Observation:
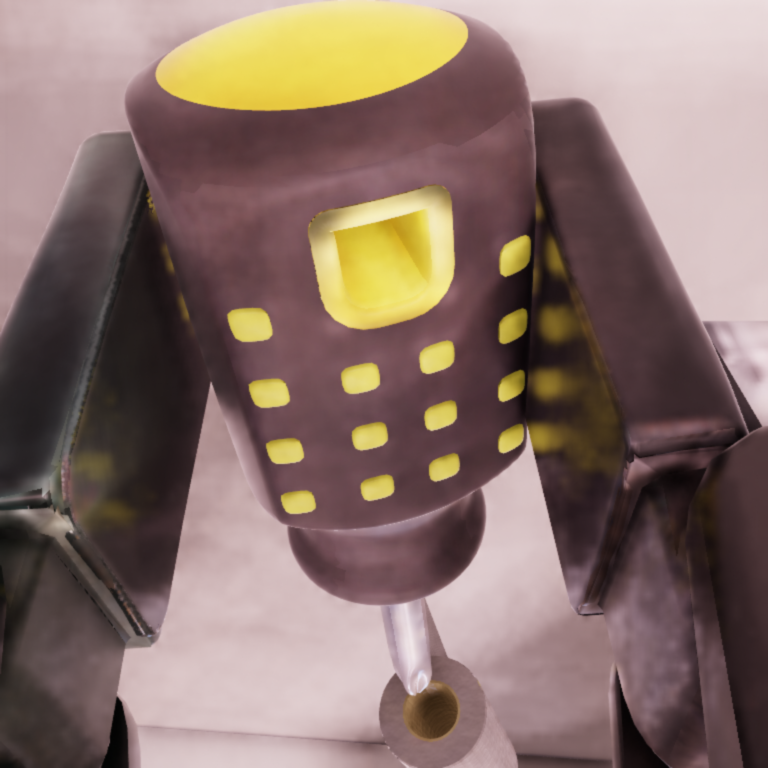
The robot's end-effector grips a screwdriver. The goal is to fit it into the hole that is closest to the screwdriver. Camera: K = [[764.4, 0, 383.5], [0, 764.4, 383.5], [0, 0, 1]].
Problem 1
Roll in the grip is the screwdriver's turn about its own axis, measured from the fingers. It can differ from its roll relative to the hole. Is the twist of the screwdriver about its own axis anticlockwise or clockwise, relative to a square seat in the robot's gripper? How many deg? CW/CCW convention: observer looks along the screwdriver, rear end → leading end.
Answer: Anticlockwise, 24 degrees
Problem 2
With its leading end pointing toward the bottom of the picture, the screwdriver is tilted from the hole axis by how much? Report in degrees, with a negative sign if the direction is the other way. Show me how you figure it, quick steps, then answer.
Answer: Leading end at (415, 690)
50 mm back along its center line: (383, 485)
If it were straight, that would be at (312, 552)
The difference has a component of 63.8 px toward the top of the picture
At about 7.87 px/mm, that's 63.8 / 7.87 = 8.1 mm
Its rear end leans asin(8.1 / 50) = 9° that way, so its leading end points toward the bottom of the picture
Answer: +9
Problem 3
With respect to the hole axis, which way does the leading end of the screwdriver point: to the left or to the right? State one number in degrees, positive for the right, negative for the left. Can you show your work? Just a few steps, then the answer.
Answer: Leading end at (415, 690)
50 mm back along its center line: (383, 485)
If it were straight, that would be at (312, 552)
The difference has a component of 66.8 px to the right
At about 8.54 px/mm, that's 66.8 / 8.54 = 7.8 mm
Its rear end leans asin(7.8 / 50) = 9° that way, so its leading end points to the left
Answer: -9
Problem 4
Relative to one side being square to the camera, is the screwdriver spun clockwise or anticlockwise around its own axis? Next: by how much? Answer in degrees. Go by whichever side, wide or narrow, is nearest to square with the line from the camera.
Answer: Anticlockwise, 20 degrees
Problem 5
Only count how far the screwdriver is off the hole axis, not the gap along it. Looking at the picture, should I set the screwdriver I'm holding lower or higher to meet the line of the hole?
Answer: lower
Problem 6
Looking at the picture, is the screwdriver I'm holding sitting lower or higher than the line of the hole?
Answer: higher
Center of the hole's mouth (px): (431, 710)
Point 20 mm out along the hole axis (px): (401, 670)
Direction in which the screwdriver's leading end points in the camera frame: [0.10, 0.74, 0.66]
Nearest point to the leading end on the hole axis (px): (423, 699)
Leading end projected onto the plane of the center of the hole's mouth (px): (424, 701)
